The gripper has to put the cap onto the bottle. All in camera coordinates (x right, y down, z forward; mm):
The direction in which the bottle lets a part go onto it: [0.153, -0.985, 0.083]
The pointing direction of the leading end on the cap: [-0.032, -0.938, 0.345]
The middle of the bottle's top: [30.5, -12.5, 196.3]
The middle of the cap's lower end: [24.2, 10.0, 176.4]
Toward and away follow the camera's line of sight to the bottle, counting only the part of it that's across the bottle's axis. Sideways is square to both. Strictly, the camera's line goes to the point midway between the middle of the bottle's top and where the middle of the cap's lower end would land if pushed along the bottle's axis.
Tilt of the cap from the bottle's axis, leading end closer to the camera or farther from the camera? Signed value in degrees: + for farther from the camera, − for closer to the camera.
14
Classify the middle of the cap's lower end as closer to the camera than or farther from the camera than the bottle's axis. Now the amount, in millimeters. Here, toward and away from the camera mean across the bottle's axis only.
18.1 mm closer
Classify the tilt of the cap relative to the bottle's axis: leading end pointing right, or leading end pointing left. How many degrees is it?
12 degrees left
